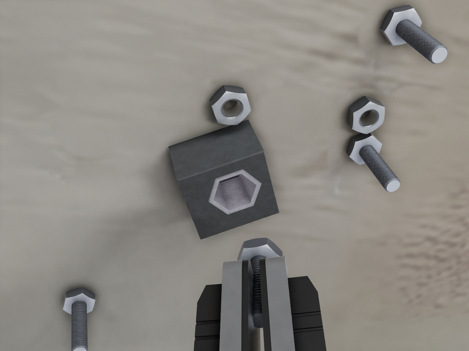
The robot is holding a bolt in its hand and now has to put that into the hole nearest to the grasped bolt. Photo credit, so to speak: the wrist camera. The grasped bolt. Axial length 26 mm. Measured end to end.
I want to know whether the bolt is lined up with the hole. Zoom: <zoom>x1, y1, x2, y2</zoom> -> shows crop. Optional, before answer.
<zoom>160, 131, 380, 351</zoom>
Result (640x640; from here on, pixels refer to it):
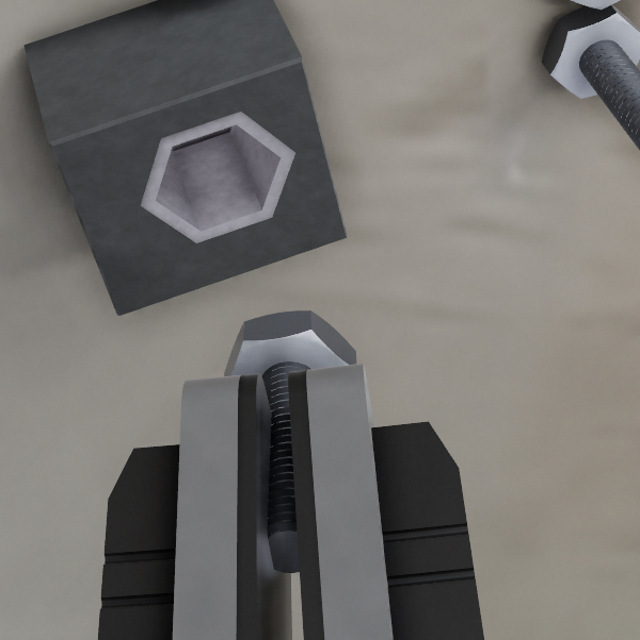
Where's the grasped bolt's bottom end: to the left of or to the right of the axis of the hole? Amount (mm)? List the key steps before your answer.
Leading end at (289, 358), hole at (218, 179)
Gap along the axis ≈ 30.2 mm
Pushed straight in, it lands at (219, 176)
Its miss has a component of 2.3 px right
Scale that way ≈ 8.71 px/mm
Offset = 2.3 / 8.71 = 0.3 mm
Answer: 0.3 mm right
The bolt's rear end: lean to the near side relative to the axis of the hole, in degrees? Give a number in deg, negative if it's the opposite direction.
11
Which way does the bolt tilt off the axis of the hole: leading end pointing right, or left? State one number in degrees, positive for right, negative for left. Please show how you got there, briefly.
Leading end at (289, 358)
20 mm back along its center line: (289, 498)
If it were straight, that would be at (348, 511)
The difference has a component of 50.1 px left
At about 11.17 px/mm, that's 50.1 / 11.17 = 4.5 mm
Its rear end leans asin(4.5 / 20) = 13° that way, so its leading end points right
Answer: 13
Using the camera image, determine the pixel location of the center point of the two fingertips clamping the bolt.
(291, 492)
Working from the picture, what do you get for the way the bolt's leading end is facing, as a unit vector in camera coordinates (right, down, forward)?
[0.04, -0.50, 0.86]
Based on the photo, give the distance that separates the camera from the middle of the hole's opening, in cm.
18.3 cm
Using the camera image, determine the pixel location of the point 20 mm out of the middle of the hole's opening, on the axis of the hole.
(262, 293)
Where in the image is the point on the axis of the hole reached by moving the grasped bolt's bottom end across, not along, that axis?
(287, 360)
